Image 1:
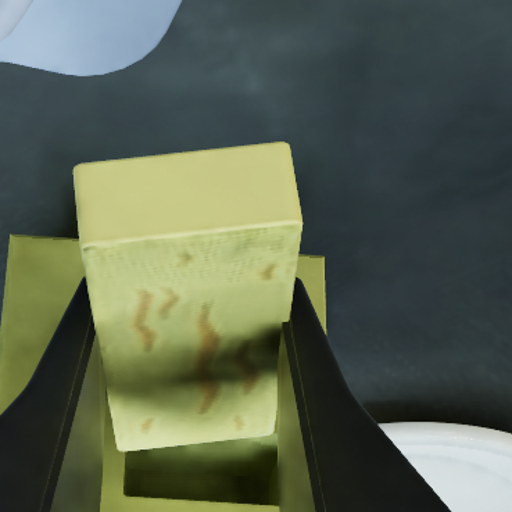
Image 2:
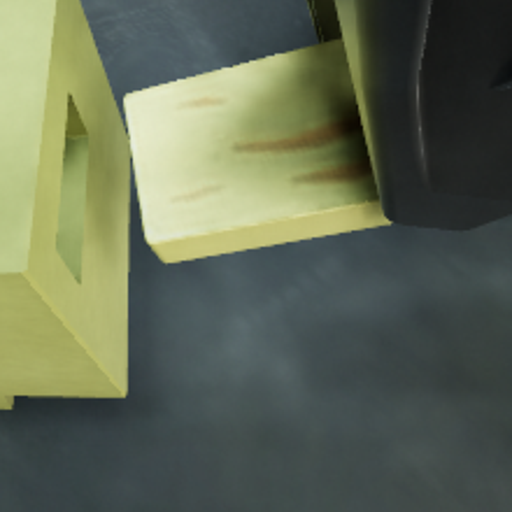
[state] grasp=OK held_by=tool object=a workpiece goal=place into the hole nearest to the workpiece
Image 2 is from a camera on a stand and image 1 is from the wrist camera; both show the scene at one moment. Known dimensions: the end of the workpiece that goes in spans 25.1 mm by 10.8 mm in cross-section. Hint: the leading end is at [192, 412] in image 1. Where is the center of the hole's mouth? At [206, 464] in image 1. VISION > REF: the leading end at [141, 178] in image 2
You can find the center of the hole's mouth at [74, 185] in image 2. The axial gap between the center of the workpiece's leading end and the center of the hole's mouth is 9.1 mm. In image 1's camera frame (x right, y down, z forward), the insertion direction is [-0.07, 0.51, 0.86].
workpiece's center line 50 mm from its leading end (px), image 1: [188, 285]
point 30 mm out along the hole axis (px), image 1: [228, 390]
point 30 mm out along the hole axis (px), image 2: [285, 167]
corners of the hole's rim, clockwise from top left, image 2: [68, 89], [88, 135], [80, 286], [55, 249]
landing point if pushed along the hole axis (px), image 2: [84, 183]
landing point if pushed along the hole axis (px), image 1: [186, 434]

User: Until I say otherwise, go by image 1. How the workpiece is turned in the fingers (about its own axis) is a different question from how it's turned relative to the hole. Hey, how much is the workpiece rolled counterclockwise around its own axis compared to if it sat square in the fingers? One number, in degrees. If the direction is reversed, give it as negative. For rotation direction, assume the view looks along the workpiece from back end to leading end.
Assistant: 8

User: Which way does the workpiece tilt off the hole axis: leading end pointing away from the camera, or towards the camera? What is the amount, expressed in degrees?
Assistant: away, 6 degrees

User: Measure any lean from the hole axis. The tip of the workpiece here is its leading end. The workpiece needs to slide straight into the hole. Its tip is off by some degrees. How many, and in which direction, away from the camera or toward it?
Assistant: 6 degrees, away from the camera.

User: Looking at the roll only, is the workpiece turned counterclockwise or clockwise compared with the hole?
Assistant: counterclockwise

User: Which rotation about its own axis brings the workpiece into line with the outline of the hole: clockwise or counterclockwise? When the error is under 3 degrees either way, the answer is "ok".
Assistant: clockwise

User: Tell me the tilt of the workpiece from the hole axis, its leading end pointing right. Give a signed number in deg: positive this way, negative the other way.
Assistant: 5

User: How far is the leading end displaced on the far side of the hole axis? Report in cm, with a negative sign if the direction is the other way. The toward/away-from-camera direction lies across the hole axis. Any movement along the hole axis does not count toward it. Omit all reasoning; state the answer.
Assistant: 0.43

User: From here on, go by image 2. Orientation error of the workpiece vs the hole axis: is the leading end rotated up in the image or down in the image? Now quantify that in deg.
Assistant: down, 7 degrees

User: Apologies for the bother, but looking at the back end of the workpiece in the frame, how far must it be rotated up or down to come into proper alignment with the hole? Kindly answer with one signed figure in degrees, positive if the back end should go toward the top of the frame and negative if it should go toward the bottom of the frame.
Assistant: -7°
